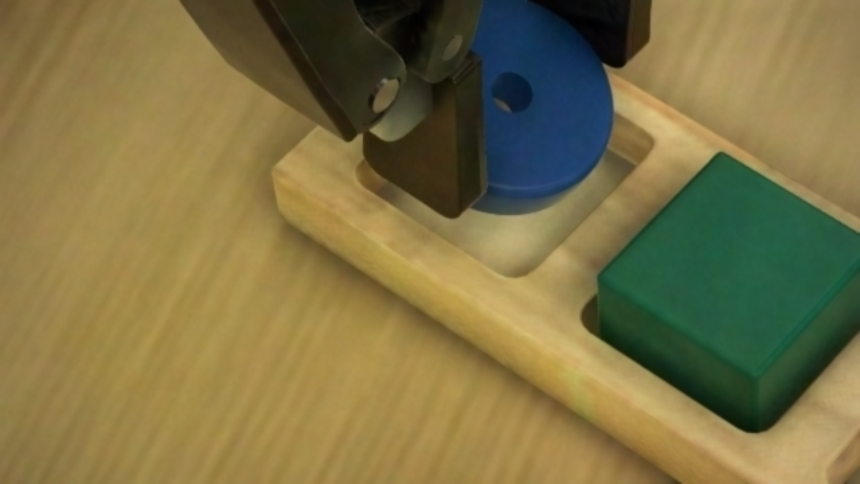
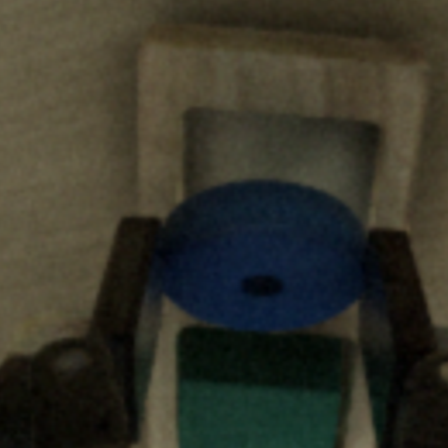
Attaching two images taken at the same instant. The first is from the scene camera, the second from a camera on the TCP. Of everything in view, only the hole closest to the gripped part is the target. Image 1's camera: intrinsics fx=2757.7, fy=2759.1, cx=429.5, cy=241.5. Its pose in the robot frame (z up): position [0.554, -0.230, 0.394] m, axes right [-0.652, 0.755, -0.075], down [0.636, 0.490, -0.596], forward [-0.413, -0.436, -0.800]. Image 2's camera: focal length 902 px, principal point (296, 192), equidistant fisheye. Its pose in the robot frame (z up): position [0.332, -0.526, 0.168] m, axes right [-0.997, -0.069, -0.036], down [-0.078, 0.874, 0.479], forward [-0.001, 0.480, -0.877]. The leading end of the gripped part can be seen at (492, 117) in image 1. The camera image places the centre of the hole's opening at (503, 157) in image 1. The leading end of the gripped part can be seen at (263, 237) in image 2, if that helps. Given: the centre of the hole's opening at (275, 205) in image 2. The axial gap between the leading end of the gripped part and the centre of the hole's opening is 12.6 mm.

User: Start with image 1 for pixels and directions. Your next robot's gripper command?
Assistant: Tilt the gripped part's tail end 21 degrees to the left and 15 degrees further from the camera, pivoting on its leading end. Shift the gripped part 1.3 mm to the right and 1.0 mm further from the camera. Then push it straight in.
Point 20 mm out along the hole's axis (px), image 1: (497, 84)
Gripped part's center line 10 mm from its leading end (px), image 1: (511, 92)
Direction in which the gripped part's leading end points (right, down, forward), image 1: [-0.30, 0.38, 0.88]
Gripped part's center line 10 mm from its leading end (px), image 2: (262, 284)
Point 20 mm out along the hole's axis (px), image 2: (269, 261)
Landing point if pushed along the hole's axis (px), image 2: (267, 203)
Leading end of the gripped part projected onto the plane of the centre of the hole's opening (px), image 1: (496, 162)
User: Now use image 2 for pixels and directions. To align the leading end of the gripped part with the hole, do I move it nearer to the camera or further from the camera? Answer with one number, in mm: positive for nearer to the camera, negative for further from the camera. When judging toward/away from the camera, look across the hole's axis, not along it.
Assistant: -0.1
